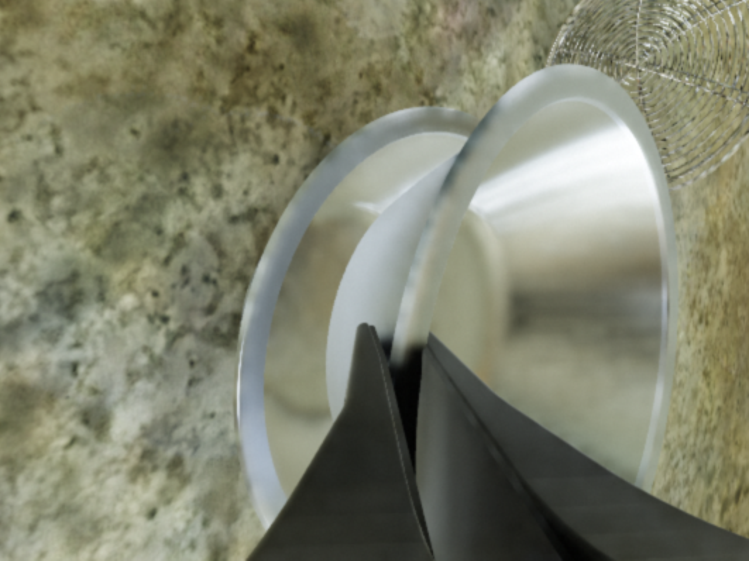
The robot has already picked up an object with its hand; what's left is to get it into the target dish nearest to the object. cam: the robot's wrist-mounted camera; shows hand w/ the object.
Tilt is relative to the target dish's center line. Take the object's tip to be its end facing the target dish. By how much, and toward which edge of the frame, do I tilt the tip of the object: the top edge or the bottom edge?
2° toward the top edge
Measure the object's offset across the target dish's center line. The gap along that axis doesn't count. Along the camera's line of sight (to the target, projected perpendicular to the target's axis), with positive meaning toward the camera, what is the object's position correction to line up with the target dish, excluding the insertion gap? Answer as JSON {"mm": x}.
{"mm": -19.8}
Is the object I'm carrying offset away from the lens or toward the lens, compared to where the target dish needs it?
It's offset toward the lens.
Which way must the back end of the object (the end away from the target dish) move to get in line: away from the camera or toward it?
Toward it
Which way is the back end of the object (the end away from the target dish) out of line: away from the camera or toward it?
Away from the camera
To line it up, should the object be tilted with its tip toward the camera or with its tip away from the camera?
Tilt it 4° with its tip away from the camera.
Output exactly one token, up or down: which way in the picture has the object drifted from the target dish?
up
